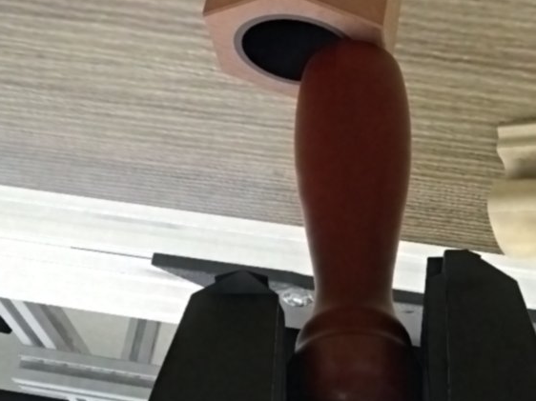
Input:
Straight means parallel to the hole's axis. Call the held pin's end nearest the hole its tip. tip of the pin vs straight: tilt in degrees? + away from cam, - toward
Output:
+20.6°
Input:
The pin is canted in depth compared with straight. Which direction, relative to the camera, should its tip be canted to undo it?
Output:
Toward the camera
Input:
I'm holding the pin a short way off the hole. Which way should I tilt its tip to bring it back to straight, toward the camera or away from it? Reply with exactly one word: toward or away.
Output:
toward
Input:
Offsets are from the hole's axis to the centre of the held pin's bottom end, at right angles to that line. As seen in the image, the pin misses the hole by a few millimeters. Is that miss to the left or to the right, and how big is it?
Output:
To the right, 10.1 mm
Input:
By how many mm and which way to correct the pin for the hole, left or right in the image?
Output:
10.1 mm left
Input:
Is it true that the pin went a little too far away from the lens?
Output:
No
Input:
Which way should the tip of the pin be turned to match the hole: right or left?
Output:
Right
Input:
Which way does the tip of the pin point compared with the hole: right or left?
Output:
Left
